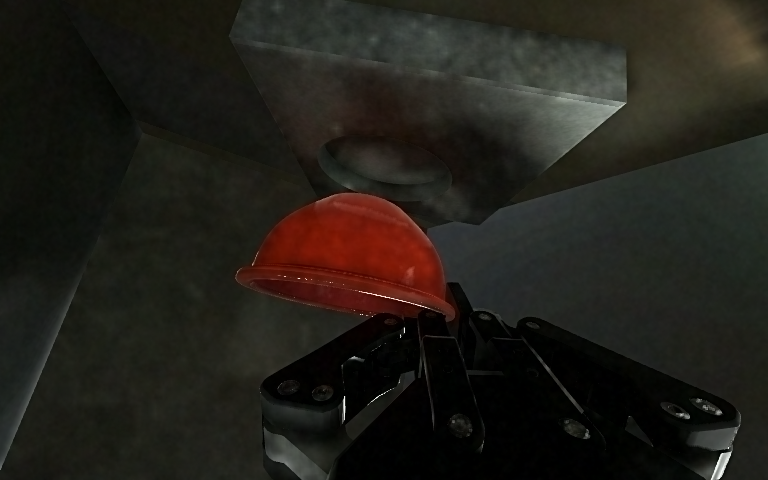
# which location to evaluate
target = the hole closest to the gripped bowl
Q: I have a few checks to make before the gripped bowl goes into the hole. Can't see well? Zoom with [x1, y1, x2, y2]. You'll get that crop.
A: [210, 90, 520, 400]
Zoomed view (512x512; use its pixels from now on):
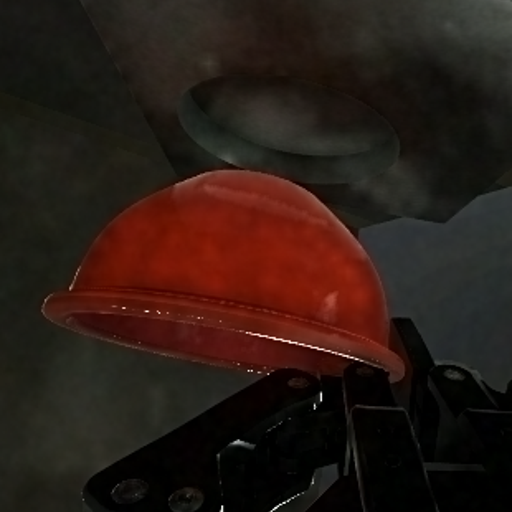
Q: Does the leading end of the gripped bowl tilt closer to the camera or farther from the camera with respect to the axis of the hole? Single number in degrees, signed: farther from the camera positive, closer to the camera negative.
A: 6.0
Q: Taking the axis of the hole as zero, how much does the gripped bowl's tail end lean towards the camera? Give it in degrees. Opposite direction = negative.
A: 6.0
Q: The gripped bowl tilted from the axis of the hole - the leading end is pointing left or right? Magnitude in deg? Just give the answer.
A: Left, 0.5 degrees
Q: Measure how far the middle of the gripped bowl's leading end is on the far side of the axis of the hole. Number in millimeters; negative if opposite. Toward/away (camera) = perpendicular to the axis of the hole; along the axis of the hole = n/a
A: 0.9
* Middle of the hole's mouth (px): x=287, y=140
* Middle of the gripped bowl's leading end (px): x=256, y=202
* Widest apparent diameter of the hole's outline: 226 px
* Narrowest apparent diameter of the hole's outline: 102 px
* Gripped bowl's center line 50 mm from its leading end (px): x=228, y=344
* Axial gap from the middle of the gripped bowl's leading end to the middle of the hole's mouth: 25.2 mm
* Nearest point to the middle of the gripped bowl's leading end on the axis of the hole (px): x=274, y=205
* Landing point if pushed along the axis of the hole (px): x=270, y=137
